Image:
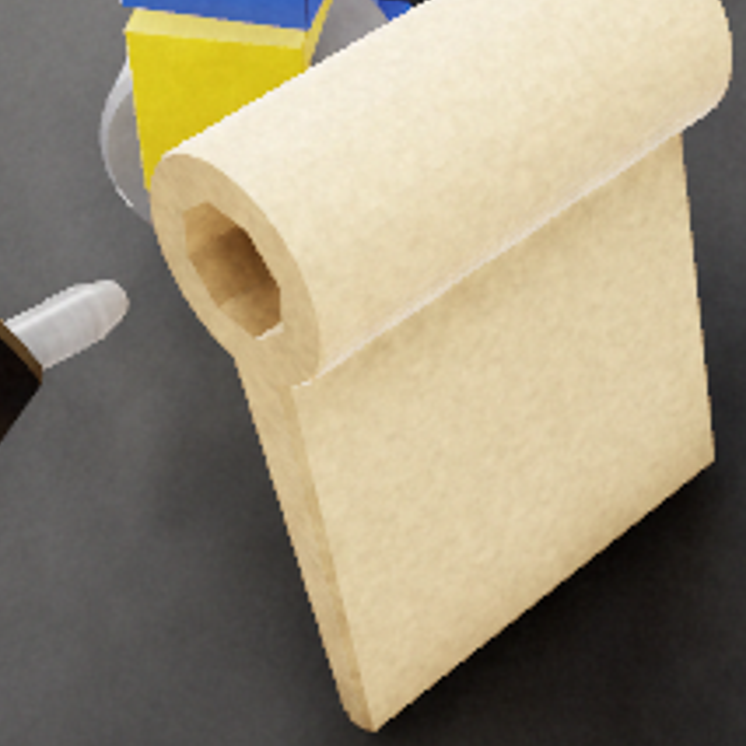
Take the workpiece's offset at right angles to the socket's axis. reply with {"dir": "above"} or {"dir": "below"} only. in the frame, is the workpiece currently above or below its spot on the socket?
{"dir": "above"}

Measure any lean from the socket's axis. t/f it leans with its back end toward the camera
true

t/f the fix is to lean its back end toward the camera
false

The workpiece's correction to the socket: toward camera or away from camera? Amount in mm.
Toward camera, 7.1 mm.

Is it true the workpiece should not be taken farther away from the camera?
Yes

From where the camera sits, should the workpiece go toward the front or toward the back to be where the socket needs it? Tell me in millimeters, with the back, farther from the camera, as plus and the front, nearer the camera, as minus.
-7.1 mm

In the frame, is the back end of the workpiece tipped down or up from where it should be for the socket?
up

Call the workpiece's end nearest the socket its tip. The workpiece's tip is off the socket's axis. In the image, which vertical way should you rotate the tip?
Up
